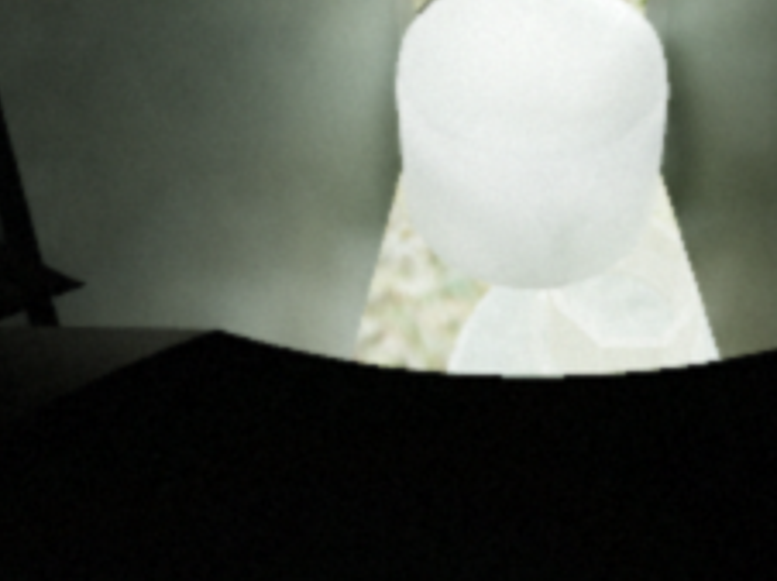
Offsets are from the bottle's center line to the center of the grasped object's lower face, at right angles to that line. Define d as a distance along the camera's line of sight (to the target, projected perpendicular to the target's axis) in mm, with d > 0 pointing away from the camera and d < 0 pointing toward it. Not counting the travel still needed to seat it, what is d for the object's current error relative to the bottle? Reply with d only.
-12.2

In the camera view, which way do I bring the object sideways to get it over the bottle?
To the right

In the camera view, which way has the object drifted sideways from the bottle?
To the left

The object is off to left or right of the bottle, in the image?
Left

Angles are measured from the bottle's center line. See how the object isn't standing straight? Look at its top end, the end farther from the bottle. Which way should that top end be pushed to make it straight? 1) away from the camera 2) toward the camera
2

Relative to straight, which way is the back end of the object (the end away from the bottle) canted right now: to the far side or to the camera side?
Far side
